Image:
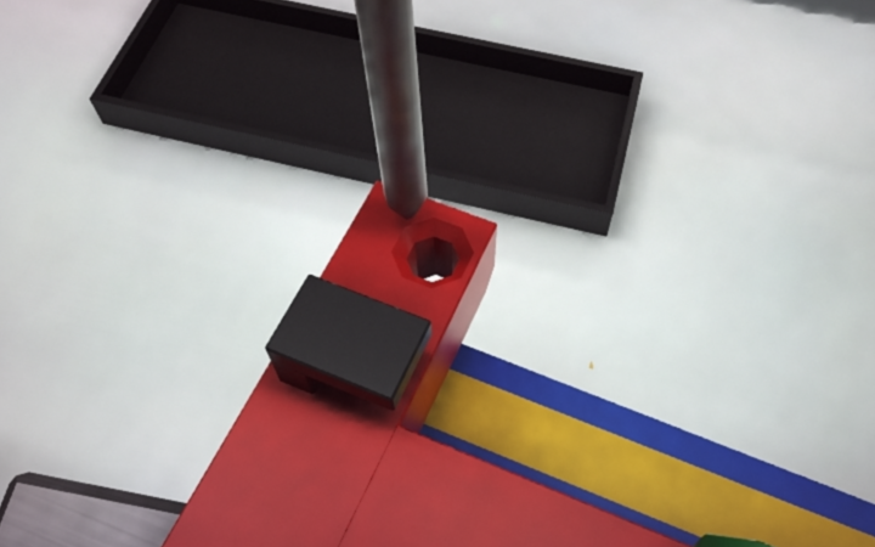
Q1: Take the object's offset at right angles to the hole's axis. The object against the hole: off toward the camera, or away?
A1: away

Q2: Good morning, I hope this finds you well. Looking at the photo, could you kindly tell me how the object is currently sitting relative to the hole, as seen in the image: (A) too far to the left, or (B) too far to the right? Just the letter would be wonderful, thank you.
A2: A
